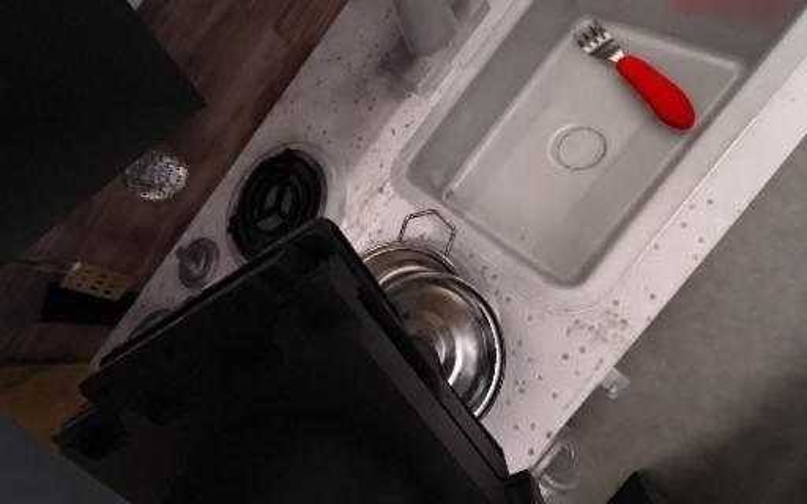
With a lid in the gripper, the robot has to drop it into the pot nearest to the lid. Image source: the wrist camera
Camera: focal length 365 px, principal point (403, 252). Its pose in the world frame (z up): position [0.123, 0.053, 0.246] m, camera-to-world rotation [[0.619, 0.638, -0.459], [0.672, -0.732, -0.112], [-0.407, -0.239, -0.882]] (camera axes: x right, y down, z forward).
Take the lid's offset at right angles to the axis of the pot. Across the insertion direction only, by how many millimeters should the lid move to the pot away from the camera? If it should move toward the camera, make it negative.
+21 mm
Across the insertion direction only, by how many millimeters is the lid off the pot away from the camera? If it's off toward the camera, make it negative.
-21 mm
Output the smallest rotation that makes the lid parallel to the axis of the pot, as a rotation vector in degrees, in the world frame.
[1, 0, 0]
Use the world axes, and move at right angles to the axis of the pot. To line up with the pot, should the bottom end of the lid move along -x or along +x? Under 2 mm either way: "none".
-x
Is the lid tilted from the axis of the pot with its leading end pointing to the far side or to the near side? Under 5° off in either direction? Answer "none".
none
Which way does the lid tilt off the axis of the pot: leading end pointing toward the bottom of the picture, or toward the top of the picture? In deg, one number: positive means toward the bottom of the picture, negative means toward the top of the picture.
1
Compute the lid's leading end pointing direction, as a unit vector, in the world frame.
[0.00, -0.02, -1.00]
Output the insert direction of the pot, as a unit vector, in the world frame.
[0.00, 0.00, -1.00]
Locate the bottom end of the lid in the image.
(421, 351)
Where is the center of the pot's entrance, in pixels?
(391, 321)
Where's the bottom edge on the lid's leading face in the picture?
(414, 441)
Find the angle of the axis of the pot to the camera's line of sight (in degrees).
26°
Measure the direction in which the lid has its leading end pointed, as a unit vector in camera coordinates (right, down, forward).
[0.39, 0.25, 0.88]
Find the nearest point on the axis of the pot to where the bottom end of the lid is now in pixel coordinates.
(389, 321)
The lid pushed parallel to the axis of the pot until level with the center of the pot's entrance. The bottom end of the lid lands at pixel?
(423, 351)
